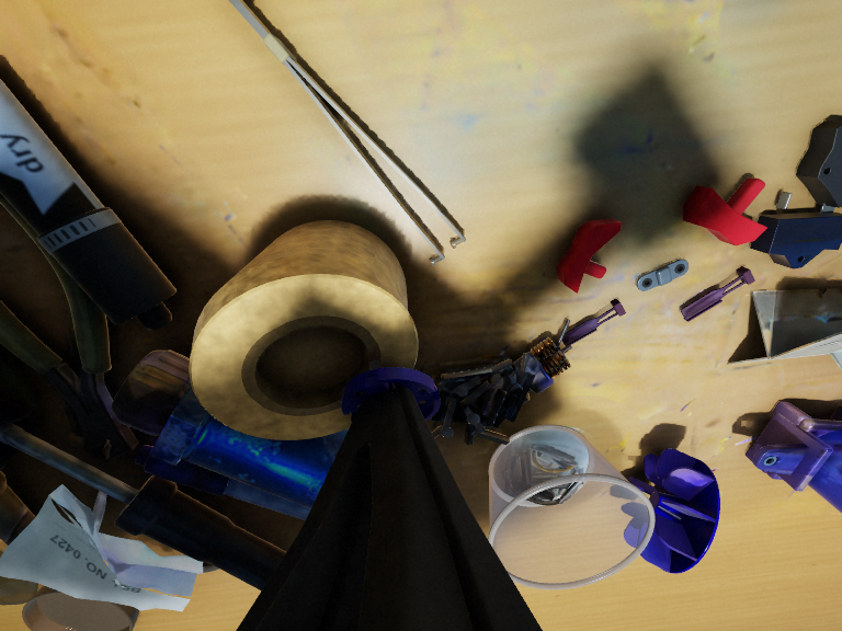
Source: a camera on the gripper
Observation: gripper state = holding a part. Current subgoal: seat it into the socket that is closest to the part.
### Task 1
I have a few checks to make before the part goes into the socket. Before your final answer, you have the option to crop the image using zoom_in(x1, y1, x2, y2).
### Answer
zoom_in(160, 190, 590, 620)
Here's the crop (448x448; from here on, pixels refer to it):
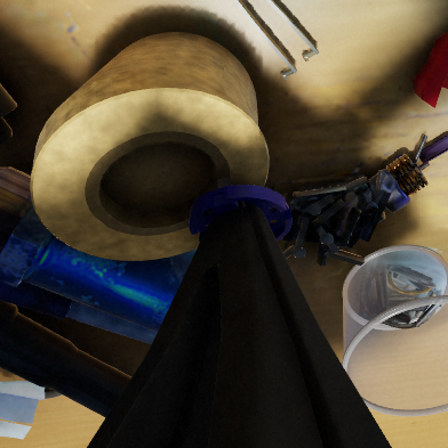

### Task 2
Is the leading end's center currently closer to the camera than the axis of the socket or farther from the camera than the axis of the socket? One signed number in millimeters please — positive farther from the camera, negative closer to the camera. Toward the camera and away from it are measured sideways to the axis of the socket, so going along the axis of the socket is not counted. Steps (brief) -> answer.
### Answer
Leading end at (240, 198), socket at (161, 188)
Gap along the axis ≈ 1.6 mm
Pushed straight in, it lands at (238, 194)
Its miss has a component of 29.1 px farther from the camera
Scale that way ≈ 2.58 px/mm
Offset = 29.1 / 2.58 = 11.3 mm
Answer: +11.3

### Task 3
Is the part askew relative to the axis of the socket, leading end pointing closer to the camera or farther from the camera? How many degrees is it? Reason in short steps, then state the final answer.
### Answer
If it were straight, the part would be seen about 49° from end-on
It's seen about 56° from end-on
Its rear end leans 56 - 49 = 7° farther from the camera, so its leading end points closer to the camera
Answer: 7° closer

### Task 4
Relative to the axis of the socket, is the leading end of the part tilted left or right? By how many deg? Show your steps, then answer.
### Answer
Leading end at (240, 198)
10 mm back along its center line: (241, 230)
If it were straight, that would be at (250, 226)
The difference has a component of 10.2 px left
At about 3.84 px/mm, that's 10.2 / 3.84 = 2.7 mm
Its rear end leans asin(2.7 / 10) = 16° that way, so its leading end points right
Answer: 16° right

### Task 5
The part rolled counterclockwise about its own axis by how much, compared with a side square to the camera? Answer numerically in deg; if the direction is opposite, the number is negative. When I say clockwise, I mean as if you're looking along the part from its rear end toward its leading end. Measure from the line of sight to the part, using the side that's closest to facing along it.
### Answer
+22

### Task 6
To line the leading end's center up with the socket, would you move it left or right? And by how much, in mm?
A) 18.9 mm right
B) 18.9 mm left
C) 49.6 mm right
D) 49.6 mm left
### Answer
B

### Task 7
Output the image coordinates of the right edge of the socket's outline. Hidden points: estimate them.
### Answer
(218, 171)

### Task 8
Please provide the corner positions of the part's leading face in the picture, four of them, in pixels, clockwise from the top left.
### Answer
(217, 179), (230, 175), (260, 216), (249, 219)

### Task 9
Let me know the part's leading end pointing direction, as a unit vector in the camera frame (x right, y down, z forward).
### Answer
[-0.07, -0.72, 0.69]

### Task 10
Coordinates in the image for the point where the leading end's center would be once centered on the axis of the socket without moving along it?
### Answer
(162, 192)
